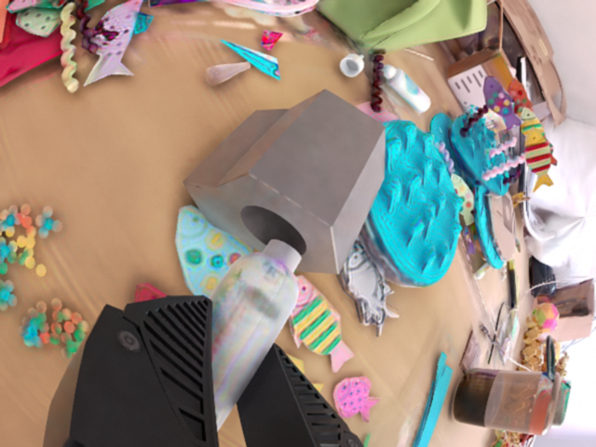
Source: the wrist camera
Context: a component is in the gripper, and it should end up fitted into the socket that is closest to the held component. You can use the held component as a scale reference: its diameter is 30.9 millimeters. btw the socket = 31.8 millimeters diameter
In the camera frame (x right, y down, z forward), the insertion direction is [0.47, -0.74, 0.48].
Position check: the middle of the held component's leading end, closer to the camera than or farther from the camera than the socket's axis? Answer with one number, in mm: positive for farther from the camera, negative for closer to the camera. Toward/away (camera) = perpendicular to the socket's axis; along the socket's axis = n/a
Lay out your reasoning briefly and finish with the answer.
Leading end at [285, 250], socket at [272, 232]
Gap along the axis ≈ 1.5 mm
Pushed straight in, it lands at [287, 247]
Its miss has a component of 4.6 px farther from the camera
Scale that way ≈ 0.95 px/mm
Offset = 4.6 / 0.95 = 4.8 mm
Answer: 4.8
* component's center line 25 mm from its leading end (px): [254, 299]
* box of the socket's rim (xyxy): [240, 205, 306, 256]
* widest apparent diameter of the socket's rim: 77 px
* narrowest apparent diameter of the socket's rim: 32 px
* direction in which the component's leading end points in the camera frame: [0.49, -0.76, 0.44]
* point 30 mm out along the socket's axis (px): [232, 292]
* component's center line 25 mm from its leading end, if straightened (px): [254, 299]
